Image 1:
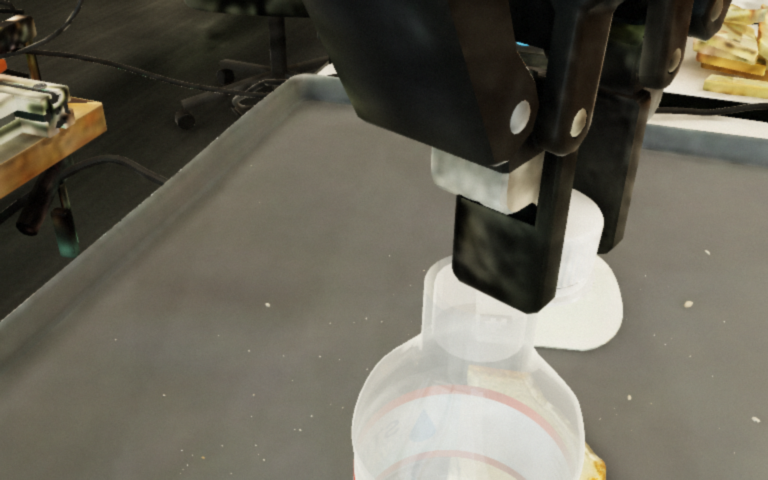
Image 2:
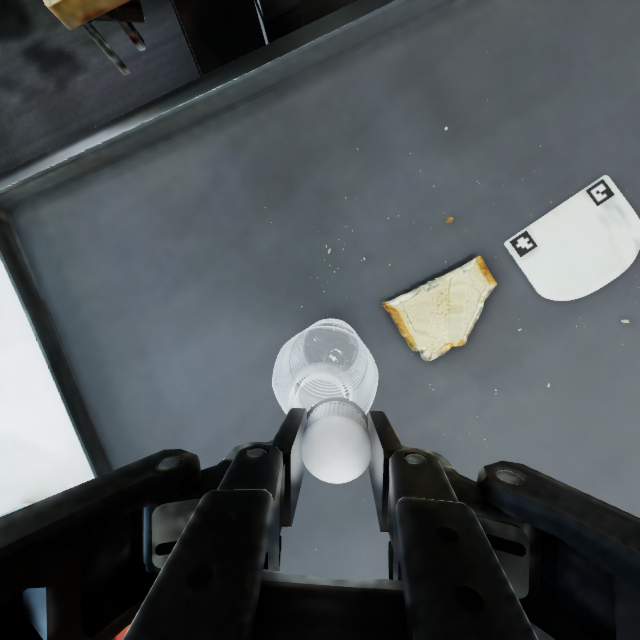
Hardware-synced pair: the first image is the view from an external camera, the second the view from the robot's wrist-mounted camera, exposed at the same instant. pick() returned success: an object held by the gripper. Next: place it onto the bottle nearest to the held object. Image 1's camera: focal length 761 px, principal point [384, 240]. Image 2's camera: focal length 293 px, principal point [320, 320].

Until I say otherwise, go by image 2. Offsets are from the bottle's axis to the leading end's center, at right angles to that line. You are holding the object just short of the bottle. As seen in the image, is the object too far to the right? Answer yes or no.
Yes

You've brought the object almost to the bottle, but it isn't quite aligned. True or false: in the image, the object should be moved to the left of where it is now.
True

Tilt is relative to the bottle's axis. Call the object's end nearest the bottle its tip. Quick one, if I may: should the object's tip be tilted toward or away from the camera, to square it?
Away

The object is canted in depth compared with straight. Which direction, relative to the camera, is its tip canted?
Toward the camera

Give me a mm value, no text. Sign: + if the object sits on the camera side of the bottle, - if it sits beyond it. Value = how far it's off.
-7.4
